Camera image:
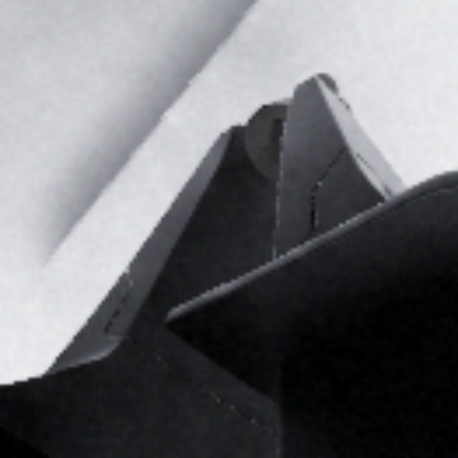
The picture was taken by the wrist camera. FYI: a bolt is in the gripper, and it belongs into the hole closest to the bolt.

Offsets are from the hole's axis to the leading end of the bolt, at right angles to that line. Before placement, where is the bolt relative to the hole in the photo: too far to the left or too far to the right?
It's too far to the right.
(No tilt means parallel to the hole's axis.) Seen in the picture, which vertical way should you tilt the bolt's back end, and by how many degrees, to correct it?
Up, 8°
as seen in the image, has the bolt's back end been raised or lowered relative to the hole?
it's been lowered.
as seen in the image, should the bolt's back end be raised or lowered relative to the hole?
it should be raised.
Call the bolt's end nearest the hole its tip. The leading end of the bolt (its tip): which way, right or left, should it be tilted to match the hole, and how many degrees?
Left, 14°
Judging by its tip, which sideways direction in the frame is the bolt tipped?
Right
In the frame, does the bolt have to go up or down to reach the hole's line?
It has to go up in the frame.
